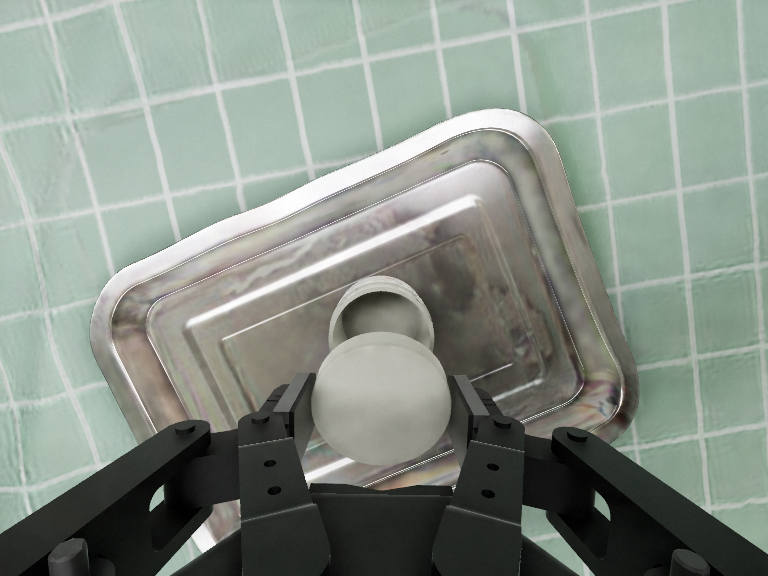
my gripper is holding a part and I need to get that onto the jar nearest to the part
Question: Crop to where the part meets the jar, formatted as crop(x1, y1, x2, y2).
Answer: crop(250, 180, 590, 520)
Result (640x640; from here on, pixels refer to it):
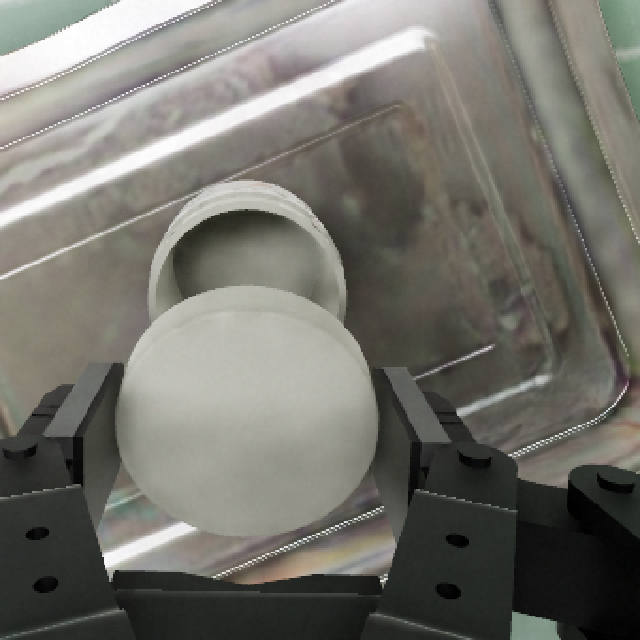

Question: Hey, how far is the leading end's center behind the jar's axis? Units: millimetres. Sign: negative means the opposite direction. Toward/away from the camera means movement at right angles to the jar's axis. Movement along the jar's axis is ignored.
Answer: 18.2

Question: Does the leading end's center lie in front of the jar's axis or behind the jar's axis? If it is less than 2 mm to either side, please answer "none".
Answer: behind

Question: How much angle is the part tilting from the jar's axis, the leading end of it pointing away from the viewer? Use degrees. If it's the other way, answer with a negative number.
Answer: -10.9

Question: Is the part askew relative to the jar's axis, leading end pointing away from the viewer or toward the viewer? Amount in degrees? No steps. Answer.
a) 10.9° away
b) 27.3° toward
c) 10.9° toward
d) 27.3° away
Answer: c

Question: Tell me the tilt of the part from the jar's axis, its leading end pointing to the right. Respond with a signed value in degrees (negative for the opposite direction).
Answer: 1.4

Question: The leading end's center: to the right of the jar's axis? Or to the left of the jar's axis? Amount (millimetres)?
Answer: left, 0.6 mm
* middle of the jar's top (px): (247, 300)
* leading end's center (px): (247, 398)
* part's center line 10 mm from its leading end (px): (246, 426)
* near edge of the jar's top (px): (244, 200)
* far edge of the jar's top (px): (250, 396)
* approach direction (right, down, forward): [-0.02, -0.12, 0.99]

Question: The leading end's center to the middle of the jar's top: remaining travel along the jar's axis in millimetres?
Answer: Hard to tell from nearly end-on: about 2 to 20 mm. A side view would settle it.
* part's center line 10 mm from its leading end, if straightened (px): (247, 418)
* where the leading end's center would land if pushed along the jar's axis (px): (246, 376)
